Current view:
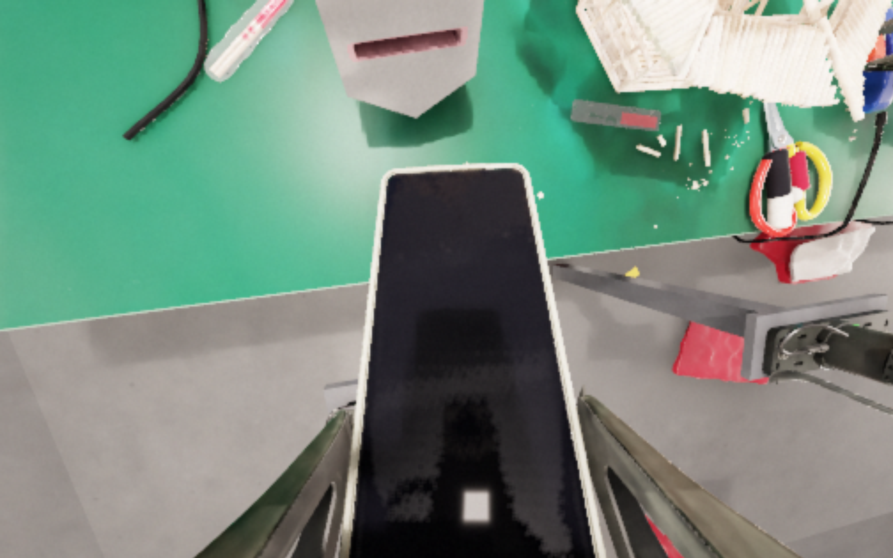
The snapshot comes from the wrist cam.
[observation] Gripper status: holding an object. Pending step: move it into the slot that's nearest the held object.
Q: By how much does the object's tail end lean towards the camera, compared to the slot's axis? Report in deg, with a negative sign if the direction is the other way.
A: 11

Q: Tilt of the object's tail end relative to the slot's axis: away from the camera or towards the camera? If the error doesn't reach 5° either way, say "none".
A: towards

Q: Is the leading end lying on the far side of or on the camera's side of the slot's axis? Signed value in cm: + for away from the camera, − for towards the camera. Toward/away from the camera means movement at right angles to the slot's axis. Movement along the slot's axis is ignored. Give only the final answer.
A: -1.33

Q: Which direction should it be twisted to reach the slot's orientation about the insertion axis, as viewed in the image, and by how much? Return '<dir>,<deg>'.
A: clockwise,3

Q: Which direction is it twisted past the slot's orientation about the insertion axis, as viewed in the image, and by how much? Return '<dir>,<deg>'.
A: counterclockwise,3

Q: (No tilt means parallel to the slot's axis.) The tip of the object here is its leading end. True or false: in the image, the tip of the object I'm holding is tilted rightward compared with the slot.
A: True

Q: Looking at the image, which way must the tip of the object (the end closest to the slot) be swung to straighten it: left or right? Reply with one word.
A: left

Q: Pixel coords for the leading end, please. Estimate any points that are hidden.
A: [454, 171]

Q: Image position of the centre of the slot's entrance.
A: [409, 44]

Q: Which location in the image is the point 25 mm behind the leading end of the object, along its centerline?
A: [455, 208]

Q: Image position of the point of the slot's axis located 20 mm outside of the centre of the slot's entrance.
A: [415, 64]

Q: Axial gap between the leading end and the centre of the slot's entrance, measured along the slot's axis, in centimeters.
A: 12.10 cm

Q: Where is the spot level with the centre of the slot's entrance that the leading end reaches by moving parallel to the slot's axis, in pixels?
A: [405, 21]
